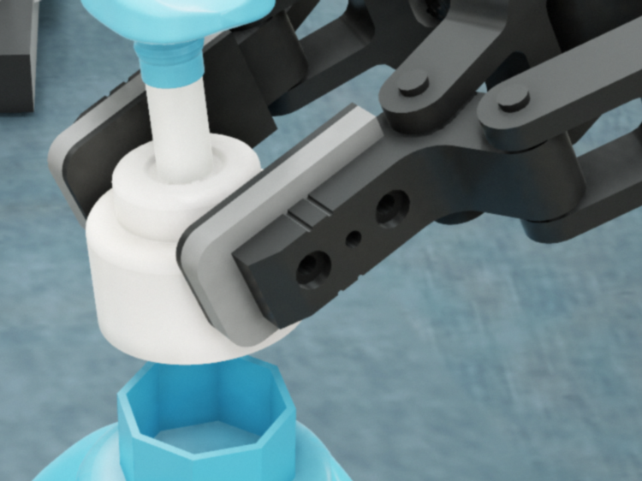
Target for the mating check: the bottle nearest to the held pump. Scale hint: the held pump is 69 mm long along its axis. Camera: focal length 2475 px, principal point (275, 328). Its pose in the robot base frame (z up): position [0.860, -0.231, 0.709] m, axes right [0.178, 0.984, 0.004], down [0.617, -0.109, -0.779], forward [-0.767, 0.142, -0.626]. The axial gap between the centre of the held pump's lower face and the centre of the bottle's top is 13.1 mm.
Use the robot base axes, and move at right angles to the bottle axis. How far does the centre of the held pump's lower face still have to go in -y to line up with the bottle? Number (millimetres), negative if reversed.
1.1

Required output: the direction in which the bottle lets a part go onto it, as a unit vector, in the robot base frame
[0.00, 0.00, -1.00]

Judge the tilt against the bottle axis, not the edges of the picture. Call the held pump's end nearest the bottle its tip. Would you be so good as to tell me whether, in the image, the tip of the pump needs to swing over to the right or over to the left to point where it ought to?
It needs to swing 6° over to the left.

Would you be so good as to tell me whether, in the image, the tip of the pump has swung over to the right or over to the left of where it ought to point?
It has swung 6° over to the right.

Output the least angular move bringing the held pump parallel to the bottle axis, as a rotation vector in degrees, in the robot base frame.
[-4, 8, 0]

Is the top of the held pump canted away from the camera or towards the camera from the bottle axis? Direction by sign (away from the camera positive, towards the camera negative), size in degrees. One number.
7

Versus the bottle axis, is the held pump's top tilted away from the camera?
Yes

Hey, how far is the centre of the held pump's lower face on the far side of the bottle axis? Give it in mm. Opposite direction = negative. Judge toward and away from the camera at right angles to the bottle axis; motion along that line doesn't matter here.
8.8

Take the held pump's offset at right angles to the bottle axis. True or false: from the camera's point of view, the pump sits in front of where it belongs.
False

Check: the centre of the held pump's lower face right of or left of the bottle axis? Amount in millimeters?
Left, 0.1 mm

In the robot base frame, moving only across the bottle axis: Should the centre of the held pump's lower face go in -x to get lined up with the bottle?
No
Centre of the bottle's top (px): (206, 400)
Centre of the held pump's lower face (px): (203, 306)
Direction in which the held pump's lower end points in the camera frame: [0.10, 0.84, 0.53]
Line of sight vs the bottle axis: 50 degrees
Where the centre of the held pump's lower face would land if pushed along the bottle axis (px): (204, 367)
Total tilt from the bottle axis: 9 degrees
